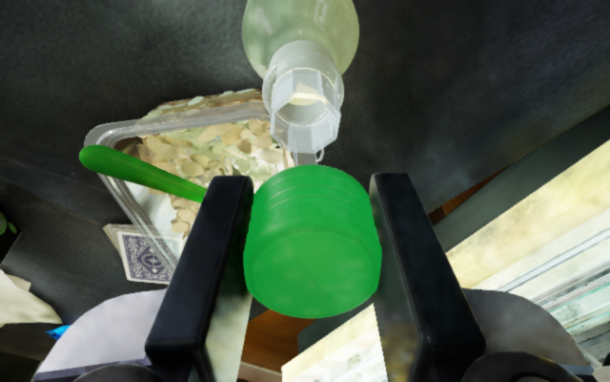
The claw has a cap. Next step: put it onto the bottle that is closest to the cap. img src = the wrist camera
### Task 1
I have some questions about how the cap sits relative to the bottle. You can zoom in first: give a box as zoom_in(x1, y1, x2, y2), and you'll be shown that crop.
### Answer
zoom_in(190, 40, 510, 360)
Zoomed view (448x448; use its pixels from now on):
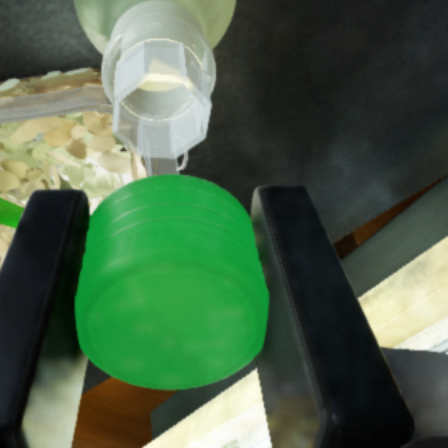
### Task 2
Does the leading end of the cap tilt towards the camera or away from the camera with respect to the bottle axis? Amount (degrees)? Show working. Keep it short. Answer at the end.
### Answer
If it were straight, the cap would be seen about 47° from end-on
It's seen about 38° from end-on
Its rear end leans 47 - 38 = 9° towards the camera, so its leading end points away from the camera
Answer: 9° away
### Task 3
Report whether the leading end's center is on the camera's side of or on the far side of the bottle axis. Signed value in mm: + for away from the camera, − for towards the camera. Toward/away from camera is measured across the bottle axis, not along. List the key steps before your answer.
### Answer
Leading end at (168, 241), bottle at (160, 118)
Gap along the axis ≈ 31.2 mm
Pushed straight on, it lands at (163, 126)
Its miss has a component of 7.4 px away from the camera
Scale that way ≈ 4.35 px/mm
Offset = 7.4 / 4.35 = 1.7 mm
Answer: 1.7
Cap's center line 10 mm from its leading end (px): (170, 286)
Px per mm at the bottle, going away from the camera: 4.4
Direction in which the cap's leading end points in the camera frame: [-0.01, -0.57, 0.82]
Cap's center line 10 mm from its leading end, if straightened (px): (171, 294)
